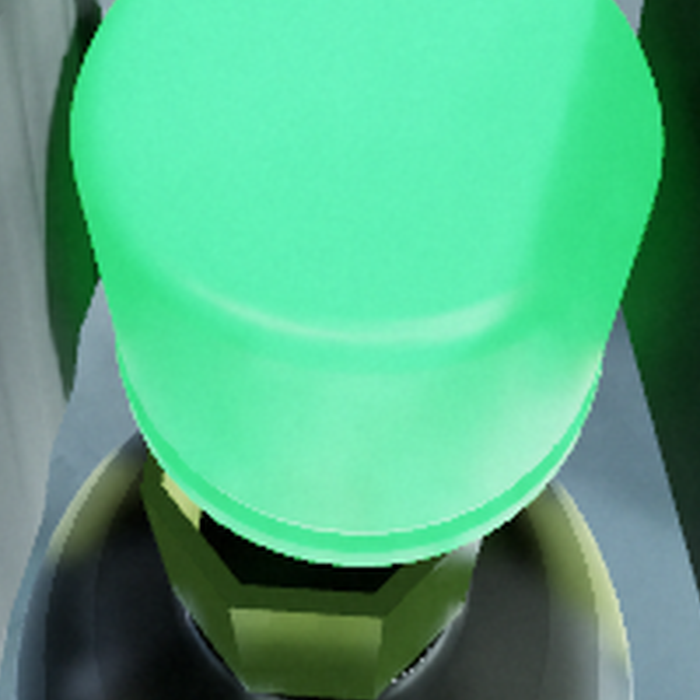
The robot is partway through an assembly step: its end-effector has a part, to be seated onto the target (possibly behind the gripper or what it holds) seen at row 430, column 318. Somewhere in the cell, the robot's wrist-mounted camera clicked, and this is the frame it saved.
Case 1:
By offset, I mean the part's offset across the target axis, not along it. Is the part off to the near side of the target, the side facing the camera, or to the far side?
far
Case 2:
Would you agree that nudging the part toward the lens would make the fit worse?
No
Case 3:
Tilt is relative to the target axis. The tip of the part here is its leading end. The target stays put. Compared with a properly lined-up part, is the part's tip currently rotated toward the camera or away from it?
The tip is rotated 2° away from the camera.
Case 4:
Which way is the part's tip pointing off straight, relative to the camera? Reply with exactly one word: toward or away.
away
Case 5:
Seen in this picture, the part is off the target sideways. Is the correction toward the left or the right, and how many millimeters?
Toward the left, 3 mm
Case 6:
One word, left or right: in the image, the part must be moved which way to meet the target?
left
